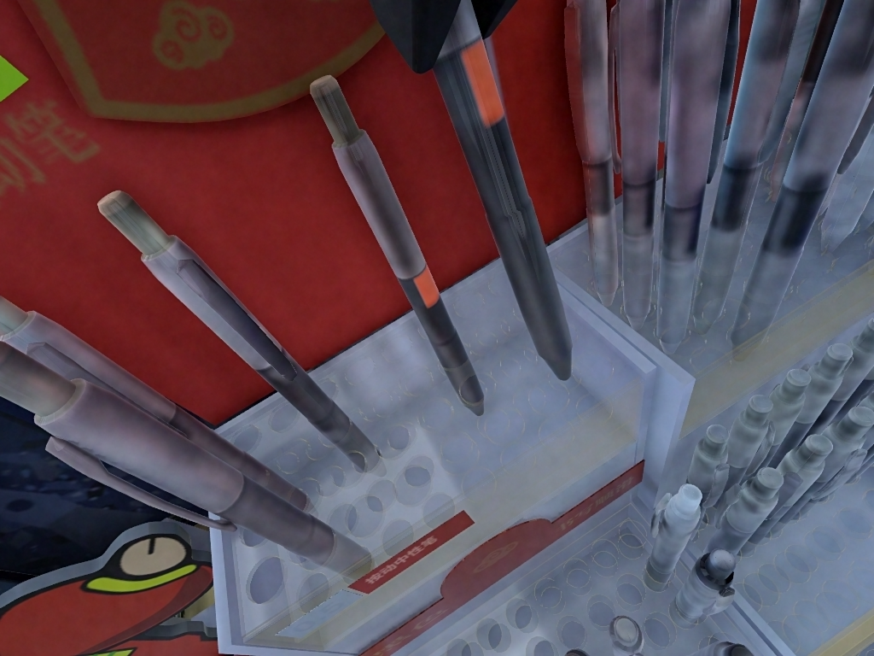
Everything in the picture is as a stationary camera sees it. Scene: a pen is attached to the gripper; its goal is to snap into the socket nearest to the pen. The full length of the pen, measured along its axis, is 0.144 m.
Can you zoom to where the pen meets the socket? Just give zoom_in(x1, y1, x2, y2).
zoom_in(490, 270, 660, 440)
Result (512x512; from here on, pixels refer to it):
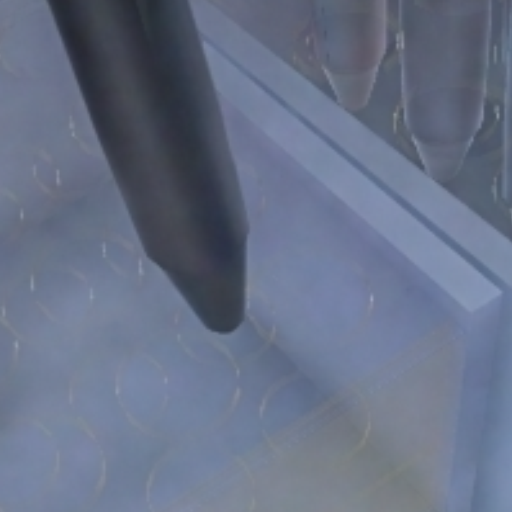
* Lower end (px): (226, 325)
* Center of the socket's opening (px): (176, 379)
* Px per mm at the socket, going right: 9.6
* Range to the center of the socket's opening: 14.2 cm
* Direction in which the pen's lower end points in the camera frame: [0.39, 0.72, 0.57]
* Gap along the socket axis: 1.0 cm
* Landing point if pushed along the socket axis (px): (232, 374)

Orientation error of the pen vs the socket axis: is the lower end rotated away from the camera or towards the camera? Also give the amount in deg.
12.1° towards

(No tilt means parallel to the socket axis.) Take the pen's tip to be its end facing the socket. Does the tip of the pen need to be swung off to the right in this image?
No.

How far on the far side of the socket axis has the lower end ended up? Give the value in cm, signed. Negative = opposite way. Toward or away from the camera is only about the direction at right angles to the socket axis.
0.0

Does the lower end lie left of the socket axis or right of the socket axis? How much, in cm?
0.6 cm right

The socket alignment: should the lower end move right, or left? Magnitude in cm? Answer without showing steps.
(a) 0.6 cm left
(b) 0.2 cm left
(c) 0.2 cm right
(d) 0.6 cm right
a
